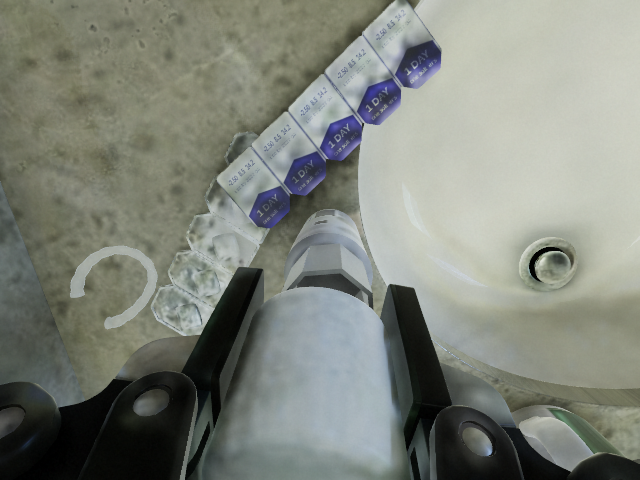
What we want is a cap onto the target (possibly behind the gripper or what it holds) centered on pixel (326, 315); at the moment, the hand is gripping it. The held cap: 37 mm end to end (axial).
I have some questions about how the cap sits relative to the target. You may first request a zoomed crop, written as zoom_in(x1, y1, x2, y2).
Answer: zoom_in(140, 150, 470, 480)
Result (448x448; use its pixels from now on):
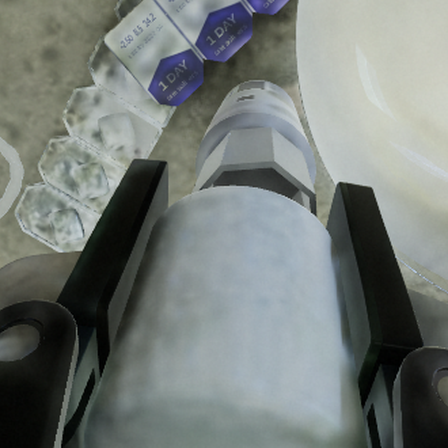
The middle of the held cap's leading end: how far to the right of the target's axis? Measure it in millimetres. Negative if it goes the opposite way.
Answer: -1.6
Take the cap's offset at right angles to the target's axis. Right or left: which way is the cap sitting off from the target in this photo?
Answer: left
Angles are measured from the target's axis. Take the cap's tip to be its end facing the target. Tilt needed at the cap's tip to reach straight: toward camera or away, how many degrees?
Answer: Away, 15°
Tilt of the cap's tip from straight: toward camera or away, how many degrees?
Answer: Toward, 15°
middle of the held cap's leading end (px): (242, 255)
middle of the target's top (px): (252, 224)
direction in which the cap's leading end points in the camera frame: [0.08, -0.45, 0.89]
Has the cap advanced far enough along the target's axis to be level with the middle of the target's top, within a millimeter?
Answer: no
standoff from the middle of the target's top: 13.4 mm
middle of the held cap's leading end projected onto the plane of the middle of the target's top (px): (245, 224)
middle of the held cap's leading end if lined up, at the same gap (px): (251, 255)
